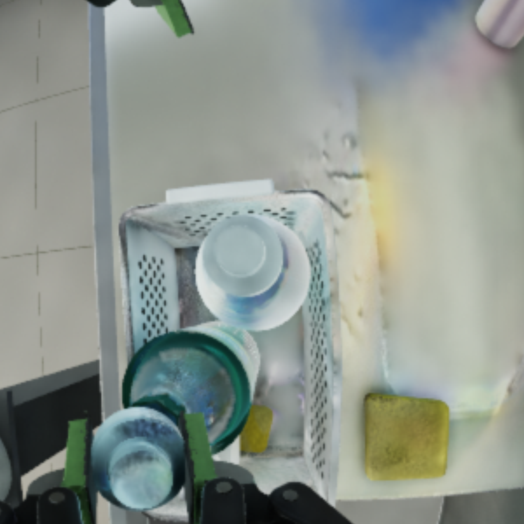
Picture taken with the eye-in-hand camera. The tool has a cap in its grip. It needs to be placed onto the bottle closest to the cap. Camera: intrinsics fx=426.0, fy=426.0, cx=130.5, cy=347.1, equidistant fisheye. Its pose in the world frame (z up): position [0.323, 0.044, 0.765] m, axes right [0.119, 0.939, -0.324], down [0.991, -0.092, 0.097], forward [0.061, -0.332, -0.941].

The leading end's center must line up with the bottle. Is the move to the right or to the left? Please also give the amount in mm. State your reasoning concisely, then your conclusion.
Leading end at (137, 451), bottle at (150, 431)
Gap along the axis ≈ 28.8 mm
Pushed straight on, it lands at (158, 430)
Its miss has a component of 7.4 px to the right
Scale that way ≈ 2.19 px/mm
Offset = 7.4 / 2.19 = 3.4 mm
=> left, 3.4 mm

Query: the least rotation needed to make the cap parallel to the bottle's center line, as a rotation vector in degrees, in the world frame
[20, 3, 0]

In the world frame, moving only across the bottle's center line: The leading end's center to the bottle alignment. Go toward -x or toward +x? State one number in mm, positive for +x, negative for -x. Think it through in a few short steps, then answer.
Move to the right ≈ -3.4 mm, along [0.13, 0.99, 0.00]
Move toward the bottom of the picture ≈ 0.7 mm, along [0.99, -0.13, 0.00]
x: -3.4 × 0.13 + 0.7 × 0.99 = 0.3 mm
=> 0.3

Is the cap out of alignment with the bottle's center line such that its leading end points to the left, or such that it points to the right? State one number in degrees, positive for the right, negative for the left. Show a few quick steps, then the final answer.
Leading end at (137, 451)
30 mm back along its center line: (140, 475)
If it were straight, that would be at (108, 481)
The difference has a component of 30.7 px to the right
At about 3.04 px/mm, that's 30.7 / 3.04 = 10.1 mm
Its tail end leans asin(10.1 / 30) = 20° that way, so its leading end points to the left
=> -20

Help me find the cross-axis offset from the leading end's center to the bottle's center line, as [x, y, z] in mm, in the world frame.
[0.3, -3.5, 0.0]

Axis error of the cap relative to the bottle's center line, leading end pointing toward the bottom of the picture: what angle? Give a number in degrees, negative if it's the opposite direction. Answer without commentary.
5

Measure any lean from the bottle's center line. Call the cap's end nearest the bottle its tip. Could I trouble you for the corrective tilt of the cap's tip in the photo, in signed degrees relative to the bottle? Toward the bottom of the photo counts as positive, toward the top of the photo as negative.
-5°

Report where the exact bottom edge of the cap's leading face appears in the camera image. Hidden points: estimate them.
(137, 494)

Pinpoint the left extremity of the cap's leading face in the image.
(92, 450)

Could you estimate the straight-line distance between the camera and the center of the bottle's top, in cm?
19.0 cm

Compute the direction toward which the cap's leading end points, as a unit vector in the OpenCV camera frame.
[-0.01, -0.01, 1.00]

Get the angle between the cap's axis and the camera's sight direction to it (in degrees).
15°

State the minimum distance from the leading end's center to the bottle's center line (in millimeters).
3.5 mm

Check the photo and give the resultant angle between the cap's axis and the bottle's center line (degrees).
20°
